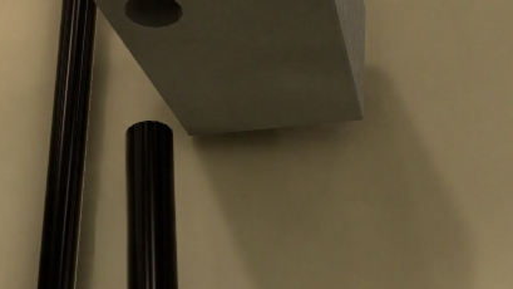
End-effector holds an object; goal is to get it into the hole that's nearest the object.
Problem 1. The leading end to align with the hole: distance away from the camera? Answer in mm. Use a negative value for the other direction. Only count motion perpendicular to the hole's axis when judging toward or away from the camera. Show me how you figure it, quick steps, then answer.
Leading end at [149, 135], hole at [153, 11]
Gap along the axis ≈ 27.9 mm
Pushed straight in, it lands at [156, 26]
Its miss has a component of 14.8 px farther from the camera
Scale that way ≈ 2.3 px/mm
Offset = 14.8 / 2.3 = 6.4 mm
=> -6.4
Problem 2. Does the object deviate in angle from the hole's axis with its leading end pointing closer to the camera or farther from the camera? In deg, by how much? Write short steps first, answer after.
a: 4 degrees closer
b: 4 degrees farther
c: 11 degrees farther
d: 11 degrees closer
If it were straight, the object would be seen about 66° from end-on
It's seen about 55° from end-on
Its tail end leans 66 - 55 = 11° closer to the camera, so its leading end points farther from the camera
=> c
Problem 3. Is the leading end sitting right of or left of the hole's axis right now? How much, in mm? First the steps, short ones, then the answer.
Leading end at [149, 135], hole at [153, 11]
Gap along the axis ≈ 27.9 mm
Pushed straight in, it lands at [156, 26]
Its miss has a component of 3.7 px right
Scale that way ≈ 4.19 px/mm
Offset = 3.7 / 4.19 = 0.9 mm
=> Right, 0.9 mm
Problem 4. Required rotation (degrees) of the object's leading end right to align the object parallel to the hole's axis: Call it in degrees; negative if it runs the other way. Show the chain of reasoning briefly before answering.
Leading end at [149, 135]
30 mm back along its center line: [151, 248]
If it were straight, that would be at [141, 257]
The difference has a component of 9.7 px right
At about 4.37 px/mm, that's 9.7 / 4.37 = 2.2 mm
Its tail end leans asin(2.2 / 30) = 4° that way, so its leading end points left
=> 4
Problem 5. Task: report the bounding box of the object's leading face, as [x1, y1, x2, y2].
[125, 120, 173, 149]
